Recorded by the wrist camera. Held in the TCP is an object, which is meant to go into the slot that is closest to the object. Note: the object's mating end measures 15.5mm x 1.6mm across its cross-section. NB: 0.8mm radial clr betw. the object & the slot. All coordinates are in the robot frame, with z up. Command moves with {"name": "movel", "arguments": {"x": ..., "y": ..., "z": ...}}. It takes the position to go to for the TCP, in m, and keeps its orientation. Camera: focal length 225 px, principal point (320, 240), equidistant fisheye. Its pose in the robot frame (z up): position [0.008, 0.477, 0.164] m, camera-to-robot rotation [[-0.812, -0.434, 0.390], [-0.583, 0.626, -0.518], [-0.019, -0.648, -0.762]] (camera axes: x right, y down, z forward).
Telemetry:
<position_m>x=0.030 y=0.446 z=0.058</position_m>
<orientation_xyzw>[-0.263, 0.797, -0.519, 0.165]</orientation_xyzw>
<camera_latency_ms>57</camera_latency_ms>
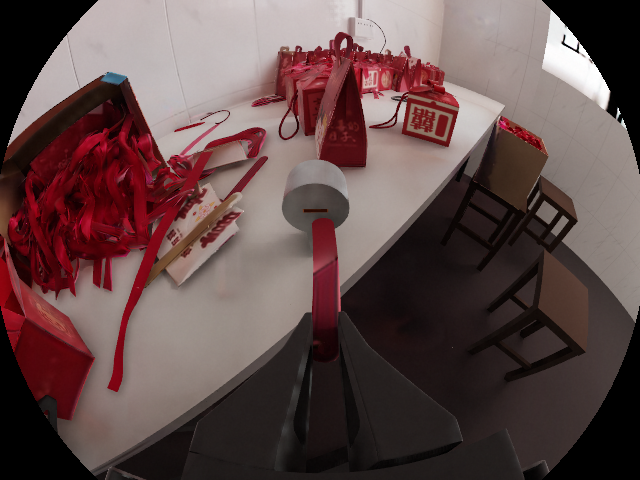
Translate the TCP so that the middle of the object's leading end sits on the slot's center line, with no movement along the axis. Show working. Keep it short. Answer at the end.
Now at x=0.030 y=0.446 z=0.058
Move by x=0.005 y=0.003 z=0.000
x: 0.030 + 0.005 = 0.035
y: 0.446 + 0.003 = 0.449
z: 0.058 + 0.000 = 0.058
Final answer: {"name": "movel", "arguments": {"x": 0.035, "y": 0.449, "z": 0.058}}
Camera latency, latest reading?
57 ms
